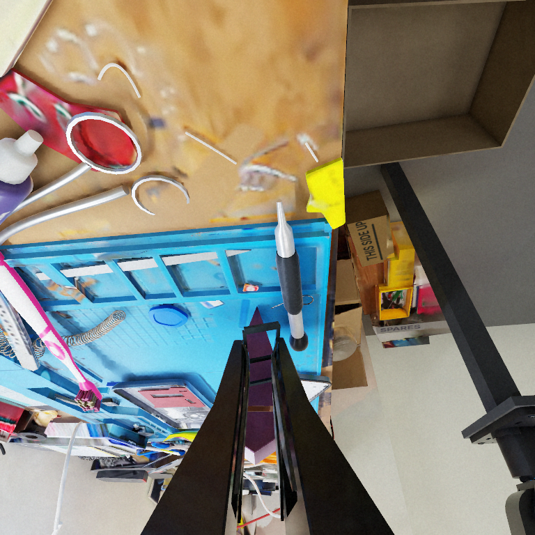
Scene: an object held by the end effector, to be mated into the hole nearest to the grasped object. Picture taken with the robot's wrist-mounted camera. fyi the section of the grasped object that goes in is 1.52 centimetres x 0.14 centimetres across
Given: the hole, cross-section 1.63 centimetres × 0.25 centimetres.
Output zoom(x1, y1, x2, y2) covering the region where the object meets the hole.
zoom(190, 310, 330, 450)
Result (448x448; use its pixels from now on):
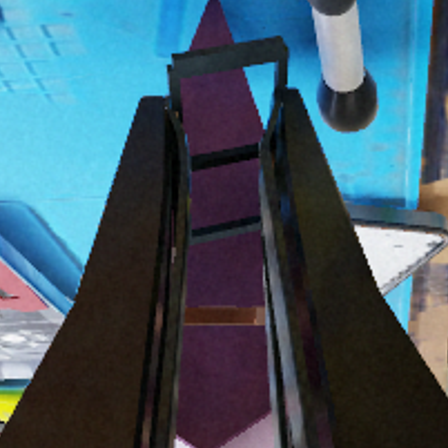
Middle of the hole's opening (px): [207, 316]
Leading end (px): [230, 232]
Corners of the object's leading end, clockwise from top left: [180, 239], [276, 218], [279, 225], [182, 247]
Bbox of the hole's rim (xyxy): [157, 307, 256, 324]
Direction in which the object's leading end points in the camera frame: [-0.01, 0.89, 0.46]
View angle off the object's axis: 42°
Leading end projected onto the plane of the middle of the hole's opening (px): [228, 299]

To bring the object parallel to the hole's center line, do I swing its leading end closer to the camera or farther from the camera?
Farther

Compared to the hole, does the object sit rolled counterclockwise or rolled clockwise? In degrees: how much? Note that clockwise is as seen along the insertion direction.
Counterclockwise, 15°

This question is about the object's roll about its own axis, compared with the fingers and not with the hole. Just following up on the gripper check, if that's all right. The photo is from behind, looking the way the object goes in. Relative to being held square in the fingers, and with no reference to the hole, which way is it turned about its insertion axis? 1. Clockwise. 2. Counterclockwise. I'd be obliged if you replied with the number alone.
2

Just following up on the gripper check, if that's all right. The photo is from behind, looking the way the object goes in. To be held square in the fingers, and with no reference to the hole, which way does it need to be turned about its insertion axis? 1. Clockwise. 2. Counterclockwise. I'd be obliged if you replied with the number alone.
1

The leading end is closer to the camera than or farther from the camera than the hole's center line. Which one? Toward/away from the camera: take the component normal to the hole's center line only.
Farther

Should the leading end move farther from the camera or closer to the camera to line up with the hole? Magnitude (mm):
Closer, 2.5 mm

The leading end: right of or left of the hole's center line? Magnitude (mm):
Right, 3.6 mm

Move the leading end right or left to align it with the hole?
Left
